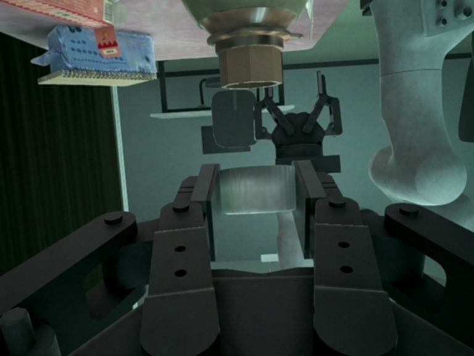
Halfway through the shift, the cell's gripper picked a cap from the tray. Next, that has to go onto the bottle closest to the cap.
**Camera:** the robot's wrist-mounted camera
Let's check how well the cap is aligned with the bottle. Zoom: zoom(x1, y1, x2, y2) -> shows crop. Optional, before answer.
zoom(120, 50, 340, 270)
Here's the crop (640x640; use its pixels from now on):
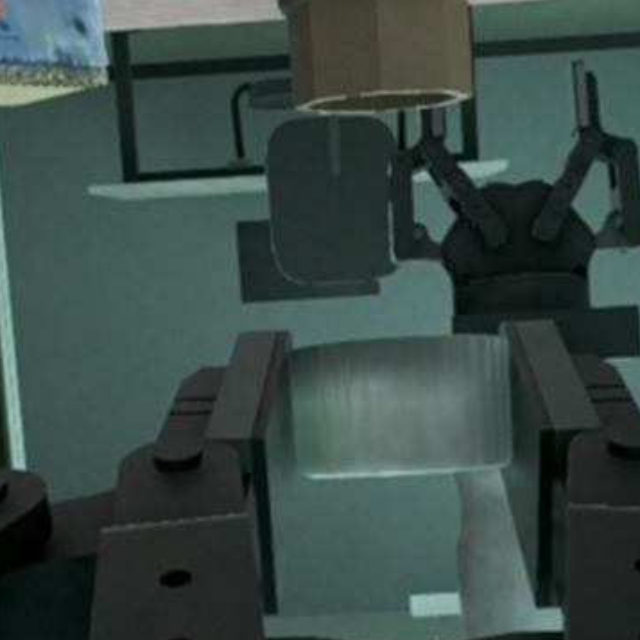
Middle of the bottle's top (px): [383, 103]
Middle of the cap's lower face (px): [398, 345]
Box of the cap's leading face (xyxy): [289, 334, 508, 355]
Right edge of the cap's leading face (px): [509, 339]
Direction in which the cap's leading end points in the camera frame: [-0.05, -1.00, 0.06]
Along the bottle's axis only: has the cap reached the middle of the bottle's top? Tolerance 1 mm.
No
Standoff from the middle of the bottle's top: 32 mm
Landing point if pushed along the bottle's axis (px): [384, 98]
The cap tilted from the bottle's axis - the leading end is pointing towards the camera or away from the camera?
Away
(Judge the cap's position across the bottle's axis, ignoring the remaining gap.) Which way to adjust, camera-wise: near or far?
Far.
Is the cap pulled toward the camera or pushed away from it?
pulled
